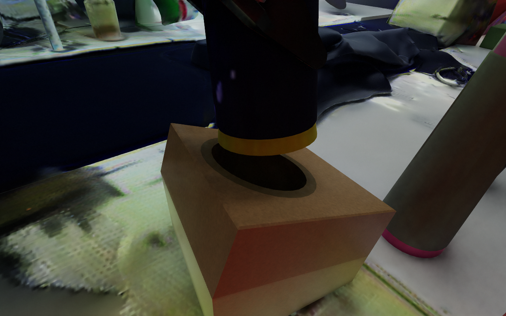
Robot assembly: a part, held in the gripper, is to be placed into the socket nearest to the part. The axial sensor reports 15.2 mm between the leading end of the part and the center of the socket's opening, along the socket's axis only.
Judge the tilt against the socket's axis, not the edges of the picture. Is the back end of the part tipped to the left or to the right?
left
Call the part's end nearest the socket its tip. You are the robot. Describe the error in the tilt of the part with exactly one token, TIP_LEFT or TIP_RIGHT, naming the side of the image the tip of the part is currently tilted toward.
TIP_RIGHT
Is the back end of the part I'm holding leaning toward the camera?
Yes.
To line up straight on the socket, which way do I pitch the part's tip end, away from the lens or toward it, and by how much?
Toward the lens, 8.3°
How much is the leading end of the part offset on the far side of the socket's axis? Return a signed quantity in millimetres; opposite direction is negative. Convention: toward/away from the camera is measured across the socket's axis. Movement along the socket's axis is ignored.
+5.2
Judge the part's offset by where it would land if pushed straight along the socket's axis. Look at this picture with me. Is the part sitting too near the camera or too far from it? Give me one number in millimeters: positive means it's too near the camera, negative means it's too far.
-5.2 mm
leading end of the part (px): (266, 134)
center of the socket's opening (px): (259, 162)
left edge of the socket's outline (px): (213, 145)
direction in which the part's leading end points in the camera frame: [0.07, 0.89, 0.45]
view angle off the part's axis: 68.3°
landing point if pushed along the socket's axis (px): (258, 158)
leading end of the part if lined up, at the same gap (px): (269, 137)
